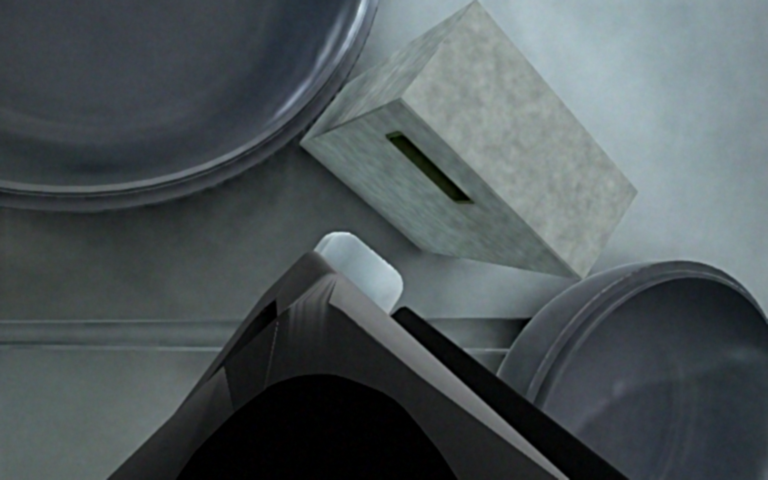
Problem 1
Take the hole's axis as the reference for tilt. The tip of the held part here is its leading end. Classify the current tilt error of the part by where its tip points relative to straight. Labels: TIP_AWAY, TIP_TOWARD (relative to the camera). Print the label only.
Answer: TIP_AWAY
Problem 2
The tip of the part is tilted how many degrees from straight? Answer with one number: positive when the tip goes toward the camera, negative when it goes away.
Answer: -5°
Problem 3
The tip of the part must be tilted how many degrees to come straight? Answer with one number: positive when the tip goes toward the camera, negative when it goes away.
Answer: +5°
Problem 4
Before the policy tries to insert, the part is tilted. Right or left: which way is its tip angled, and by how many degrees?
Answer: Left, 2 degrees
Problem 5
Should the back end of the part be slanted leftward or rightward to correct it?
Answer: It should be slanted leftward.
